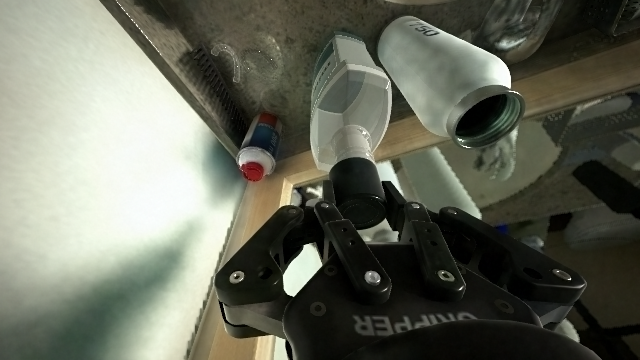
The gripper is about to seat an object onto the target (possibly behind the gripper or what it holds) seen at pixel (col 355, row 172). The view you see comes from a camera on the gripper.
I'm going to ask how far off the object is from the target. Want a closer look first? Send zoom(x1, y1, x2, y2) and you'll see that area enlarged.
zoom(310, 120, 410, 220)
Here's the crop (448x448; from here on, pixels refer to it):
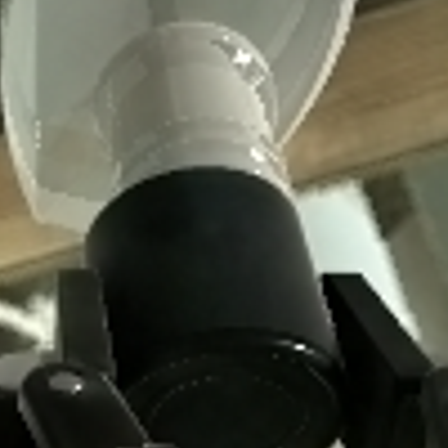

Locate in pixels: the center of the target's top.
(204, 233)

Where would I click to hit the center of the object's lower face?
(191, 251)

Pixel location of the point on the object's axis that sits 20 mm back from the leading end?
(205, 329)

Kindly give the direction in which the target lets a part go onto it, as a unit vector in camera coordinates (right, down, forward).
[-0.01, -0.70, 0.71]

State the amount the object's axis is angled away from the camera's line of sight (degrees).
43.8

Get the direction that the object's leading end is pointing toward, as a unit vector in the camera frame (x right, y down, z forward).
[-0.01, -0.69, 0.72]

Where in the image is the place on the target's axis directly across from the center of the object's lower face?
(208, 256)

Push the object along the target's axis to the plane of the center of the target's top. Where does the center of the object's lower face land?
(187, 228)

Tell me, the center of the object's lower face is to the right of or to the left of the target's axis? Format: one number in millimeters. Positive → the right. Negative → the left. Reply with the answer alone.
-3

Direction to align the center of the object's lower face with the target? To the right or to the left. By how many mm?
3 mm right

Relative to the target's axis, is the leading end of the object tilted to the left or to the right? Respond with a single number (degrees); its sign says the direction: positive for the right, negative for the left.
-0.4

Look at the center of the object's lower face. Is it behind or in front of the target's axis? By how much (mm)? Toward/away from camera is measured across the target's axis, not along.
2 mm in front

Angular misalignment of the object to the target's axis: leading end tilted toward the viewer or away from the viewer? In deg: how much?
0.3° away

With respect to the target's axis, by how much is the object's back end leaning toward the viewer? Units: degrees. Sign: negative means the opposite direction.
0.3

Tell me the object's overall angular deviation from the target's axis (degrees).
0.5
